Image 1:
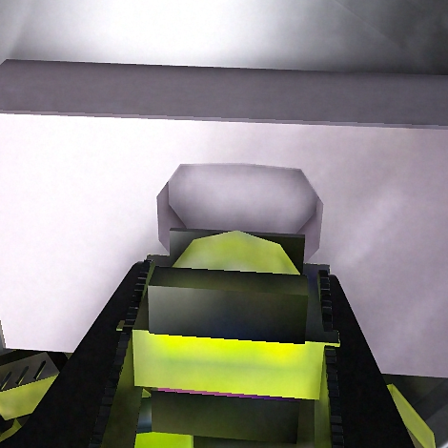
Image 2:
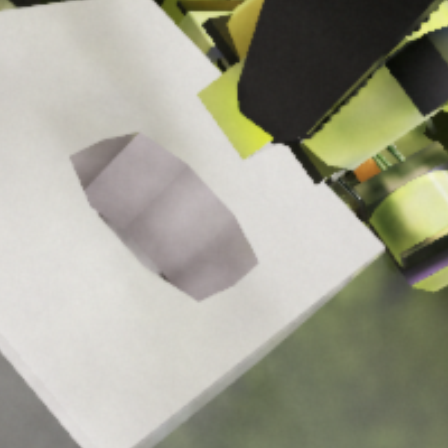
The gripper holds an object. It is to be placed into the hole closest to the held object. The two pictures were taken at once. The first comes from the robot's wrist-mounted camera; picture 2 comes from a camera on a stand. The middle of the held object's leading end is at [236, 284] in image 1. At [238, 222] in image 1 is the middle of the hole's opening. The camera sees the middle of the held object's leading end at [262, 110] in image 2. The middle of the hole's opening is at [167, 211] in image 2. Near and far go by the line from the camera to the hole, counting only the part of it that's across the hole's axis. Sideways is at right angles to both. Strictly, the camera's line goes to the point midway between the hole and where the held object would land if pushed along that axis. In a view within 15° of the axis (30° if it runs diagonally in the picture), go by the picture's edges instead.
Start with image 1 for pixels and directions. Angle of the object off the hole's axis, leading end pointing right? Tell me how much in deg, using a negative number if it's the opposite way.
1
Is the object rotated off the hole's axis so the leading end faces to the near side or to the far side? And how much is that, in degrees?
far side, 8°
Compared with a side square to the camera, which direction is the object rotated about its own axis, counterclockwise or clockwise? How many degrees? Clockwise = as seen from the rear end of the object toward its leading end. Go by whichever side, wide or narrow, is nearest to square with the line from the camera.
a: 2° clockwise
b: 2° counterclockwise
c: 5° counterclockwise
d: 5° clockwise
c
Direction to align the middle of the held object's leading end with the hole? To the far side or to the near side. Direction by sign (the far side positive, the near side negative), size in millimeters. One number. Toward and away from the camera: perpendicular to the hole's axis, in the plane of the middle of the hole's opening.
0
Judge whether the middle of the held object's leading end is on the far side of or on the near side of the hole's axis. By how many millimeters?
0 mm
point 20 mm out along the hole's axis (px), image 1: [229, 303]
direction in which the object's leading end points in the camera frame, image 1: [0.11, -0.39, 0.91]
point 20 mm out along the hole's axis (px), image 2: [299, 80]
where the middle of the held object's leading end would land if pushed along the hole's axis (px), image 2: [163, 210]
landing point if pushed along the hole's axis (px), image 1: [242, 224]
